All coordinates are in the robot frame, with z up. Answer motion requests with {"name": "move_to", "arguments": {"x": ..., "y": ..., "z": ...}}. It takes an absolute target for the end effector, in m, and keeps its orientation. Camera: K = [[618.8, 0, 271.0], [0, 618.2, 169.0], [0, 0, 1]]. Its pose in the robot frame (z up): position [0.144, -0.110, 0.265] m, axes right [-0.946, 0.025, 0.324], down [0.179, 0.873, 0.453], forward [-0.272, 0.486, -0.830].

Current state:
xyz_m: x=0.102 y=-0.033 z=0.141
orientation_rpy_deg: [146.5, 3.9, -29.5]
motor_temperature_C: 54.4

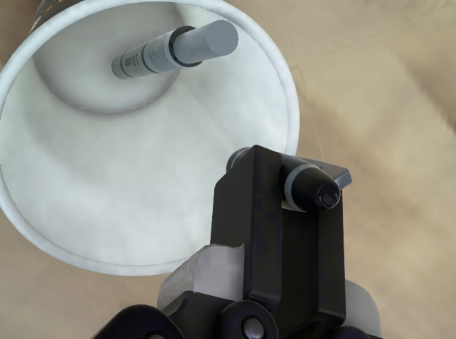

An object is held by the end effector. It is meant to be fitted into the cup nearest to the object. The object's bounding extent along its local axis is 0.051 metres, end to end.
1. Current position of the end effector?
x=0.102 y=-0.033 z=0.141

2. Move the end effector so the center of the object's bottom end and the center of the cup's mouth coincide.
{"name": "move_to", "arguments": {"x": 0.125, "y": -0.039, "z": 0.129}}

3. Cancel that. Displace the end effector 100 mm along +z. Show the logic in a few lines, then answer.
Now at x=0.102 y=-0.033 z=0.141
Move by x=0.000 y=0.000 z=0.100
x: 0.102 + 0.000 = 0.102
y: -0.033 + 0.000 = -0.033
z: 0.141 + 0.100 = 0.241
Final answer: {"name": "move_to", "arguments": {"x": 0.102, "y": -0.033, "z": 0.241}}
